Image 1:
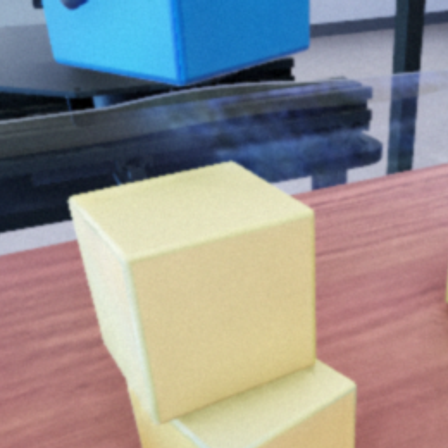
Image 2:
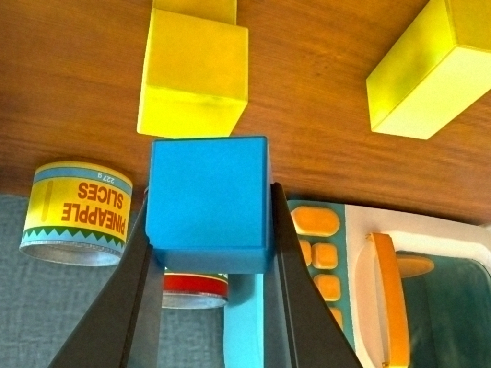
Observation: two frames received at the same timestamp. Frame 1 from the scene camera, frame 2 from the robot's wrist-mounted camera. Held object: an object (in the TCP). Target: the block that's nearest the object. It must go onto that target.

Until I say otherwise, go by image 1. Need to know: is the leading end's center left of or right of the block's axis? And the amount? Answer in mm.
Right, 2.6 mm

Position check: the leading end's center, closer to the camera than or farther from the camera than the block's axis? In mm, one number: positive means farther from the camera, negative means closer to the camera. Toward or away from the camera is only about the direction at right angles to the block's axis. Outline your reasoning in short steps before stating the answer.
Image 1: leading end at [185, 57], block at [187, 201]
Image 2: leading end at [217, 159], block at [188, 119]
Let g be the gap along the axis, d the offset away from image 1's camera, and s the offset to the right in image 1
s ≈ 2.6 mm
In image 1 it looks 22.1 mm out along the axis: 0.94 g + 0.35 d = 22.1
In image 2 it looks 10.3 mm out along the axis: 0.86 g - 0.45 d + 0.24 s = 10.3
Solving: g = 18.4 mm, d = 13.7 mm
So: 13.7

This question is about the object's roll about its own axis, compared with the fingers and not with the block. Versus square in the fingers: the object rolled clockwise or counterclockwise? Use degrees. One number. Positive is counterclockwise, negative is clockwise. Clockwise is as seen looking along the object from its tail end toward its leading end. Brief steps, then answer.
Across its leading end, its midline runs from [111, 75] to [245, 42]
Square in the fingers, that would run from [101, 72] to [256, 44]
So it's rolled about 10° counterclockwise
So: 10

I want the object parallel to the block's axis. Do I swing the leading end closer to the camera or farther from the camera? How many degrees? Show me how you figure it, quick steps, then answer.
If it were straight, the object would be seen about 81° from end-on
It's seen about 79° from end-on
Its tail end leans 81 - 79 = 2° closer to the camera, so its leading end points farther from the camera
So: Closer, 2°

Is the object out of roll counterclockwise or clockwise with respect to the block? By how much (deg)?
Counterclockwise, 22°
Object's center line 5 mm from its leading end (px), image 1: [181, 22]
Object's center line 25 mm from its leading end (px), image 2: [213, 246]
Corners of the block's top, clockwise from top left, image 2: [142, 84], [248, 103], [225, 147], [135, 134]
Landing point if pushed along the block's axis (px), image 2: [220, 103]
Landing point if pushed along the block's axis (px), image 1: [199, 171]
